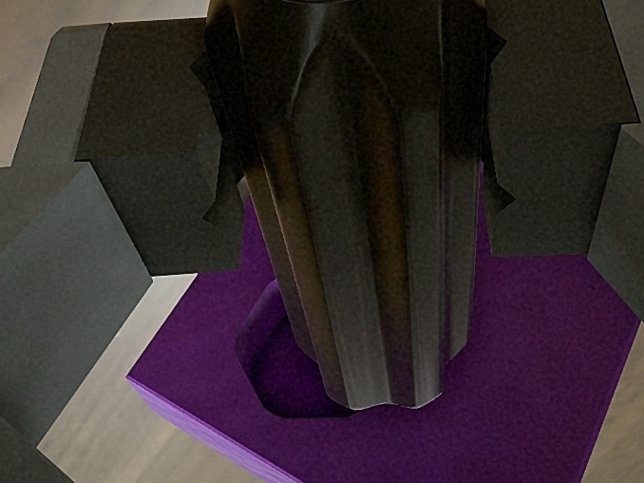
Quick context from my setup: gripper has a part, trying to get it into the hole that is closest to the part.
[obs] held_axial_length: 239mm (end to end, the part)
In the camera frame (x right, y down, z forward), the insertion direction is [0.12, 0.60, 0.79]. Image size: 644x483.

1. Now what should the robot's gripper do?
Swing the part's back end 3 deg toward the viewer, pivoting on its leading end. Shift the part 9.3 mm to the left and 4.7 mm away from the viewer. Then push it straight in.

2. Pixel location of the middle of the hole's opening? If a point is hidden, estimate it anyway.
(315, 340)

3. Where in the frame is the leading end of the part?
(383, 342)

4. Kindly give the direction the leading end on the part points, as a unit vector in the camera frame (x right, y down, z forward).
[0.13, 0.65, 0.75]

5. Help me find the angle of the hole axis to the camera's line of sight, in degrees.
23 deg

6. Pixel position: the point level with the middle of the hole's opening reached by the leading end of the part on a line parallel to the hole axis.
(385, 360)

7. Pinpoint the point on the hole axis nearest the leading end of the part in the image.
(310, 322)
